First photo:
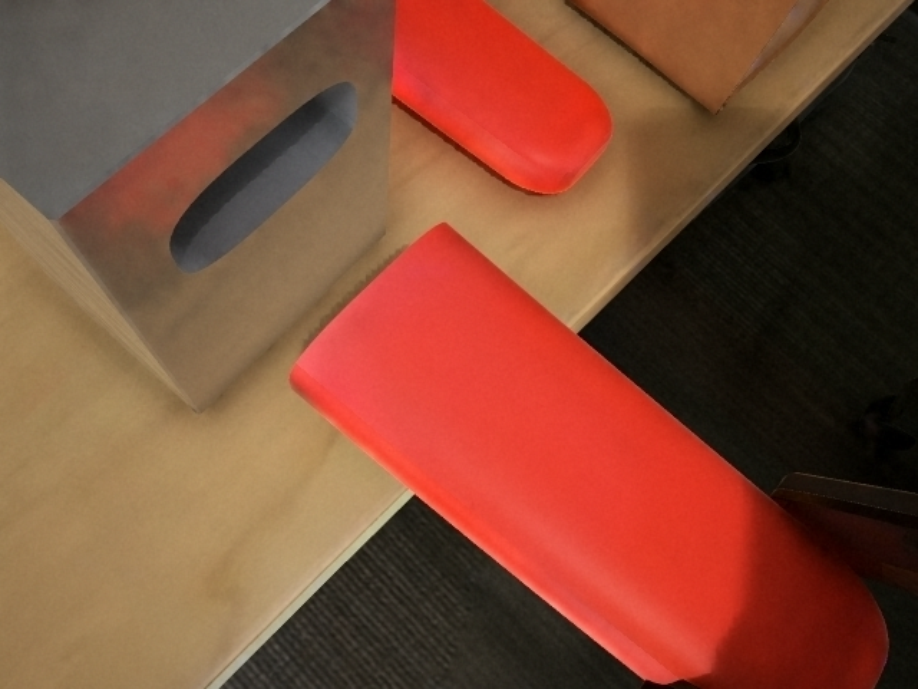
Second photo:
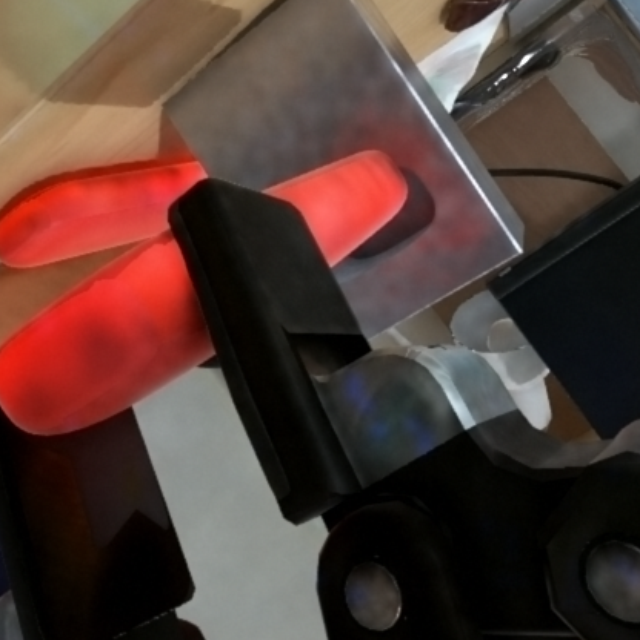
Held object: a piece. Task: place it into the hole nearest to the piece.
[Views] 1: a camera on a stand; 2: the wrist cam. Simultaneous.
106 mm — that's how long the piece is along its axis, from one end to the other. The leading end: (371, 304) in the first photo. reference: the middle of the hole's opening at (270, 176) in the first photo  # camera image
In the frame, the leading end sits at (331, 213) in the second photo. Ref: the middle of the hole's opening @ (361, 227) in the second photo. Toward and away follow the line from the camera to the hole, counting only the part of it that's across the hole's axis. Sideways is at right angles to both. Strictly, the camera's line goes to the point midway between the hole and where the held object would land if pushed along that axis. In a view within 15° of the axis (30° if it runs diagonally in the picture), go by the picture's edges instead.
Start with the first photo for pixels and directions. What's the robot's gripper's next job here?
Shift the piece 6.2 mm toward the top of the picture and 6.0 mm nearer to the camera. Then push it straight in.

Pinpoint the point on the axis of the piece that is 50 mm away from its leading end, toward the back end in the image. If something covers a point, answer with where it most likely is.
(582, 481)

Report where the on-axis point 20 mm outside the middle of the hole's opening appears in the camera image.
(351, 243)

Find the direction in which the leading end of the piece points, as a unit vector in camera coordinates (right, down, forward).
[-0.76, -0.63, 0.16]

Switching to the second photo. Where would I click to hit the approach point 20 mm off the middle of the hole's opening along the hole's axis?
(344, 239)

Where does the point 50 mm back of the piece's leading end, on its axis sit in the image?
(260, 254)

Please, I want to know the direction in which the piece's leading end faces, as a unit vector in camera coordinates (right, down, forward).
[0.28, -0.15, 0.95]

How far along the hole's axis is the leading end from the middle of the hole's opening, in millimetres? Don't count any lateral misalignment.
28.6 mm

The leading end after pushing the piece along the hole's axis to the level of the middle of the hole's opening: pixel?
(358, 200)

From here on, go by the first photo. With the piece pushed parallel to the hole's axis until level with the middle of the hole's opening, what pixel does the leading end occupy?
(260, 211)

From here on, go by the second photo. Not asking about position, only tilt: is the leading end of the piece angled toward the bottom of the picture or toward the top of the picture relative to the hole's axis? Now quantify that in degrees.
up, 1°
